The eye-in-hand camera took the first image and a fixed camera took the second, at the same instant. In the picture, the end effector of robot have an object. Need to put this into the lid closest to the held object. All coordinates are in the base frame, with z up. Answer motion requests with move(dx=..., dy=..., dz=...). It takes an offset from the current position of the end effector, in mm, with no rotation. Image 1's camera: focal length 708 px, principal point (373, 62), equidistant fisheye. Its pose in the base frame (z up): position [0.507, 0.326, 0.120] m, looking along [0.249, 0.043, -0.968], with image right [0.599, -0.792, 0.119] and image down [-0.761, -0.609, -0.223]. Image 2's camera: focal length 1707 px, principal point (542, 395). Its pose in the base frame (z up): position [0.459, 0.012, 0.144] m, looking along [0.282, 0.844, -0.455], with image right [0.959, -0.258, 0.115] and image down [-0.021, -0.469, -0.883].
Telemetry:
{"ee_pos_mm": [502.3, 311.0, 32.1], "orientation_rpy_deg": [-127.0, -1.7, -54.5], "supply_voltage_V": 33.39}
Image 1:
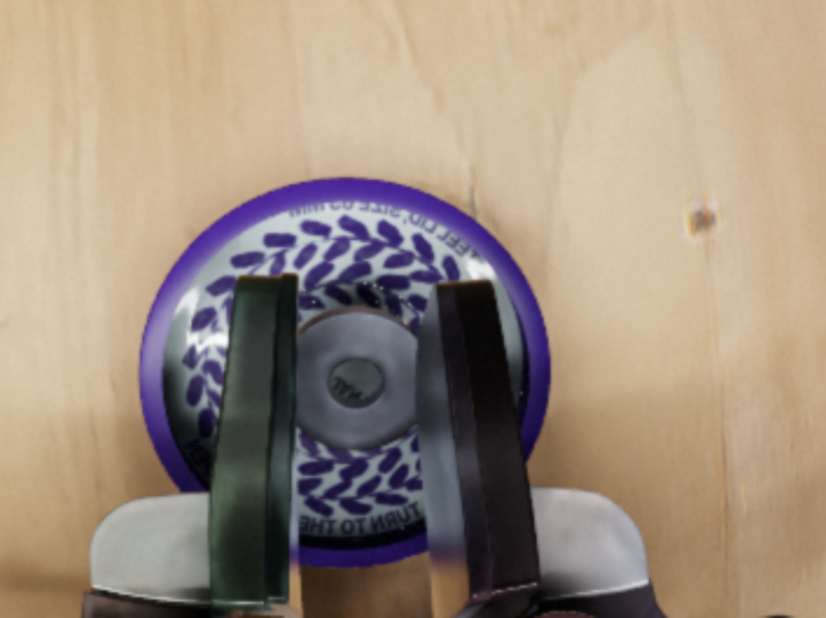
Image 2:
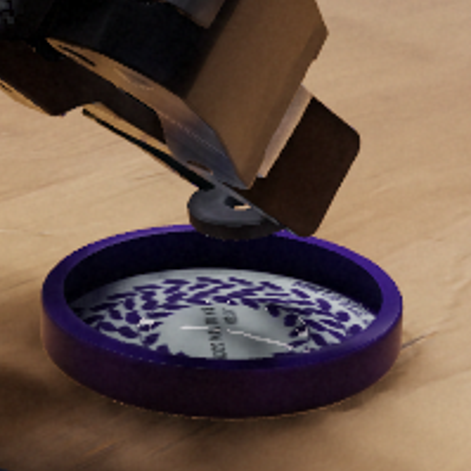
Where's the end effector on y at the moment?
311.0 mm
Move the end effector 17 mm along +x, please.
move(dx=17.0, dy=0.0, dz=0.0)
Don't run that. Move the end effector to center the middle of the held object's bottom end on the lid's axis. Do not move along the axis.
move(dx=-3.4, dy=-3.1, dz=0.0)
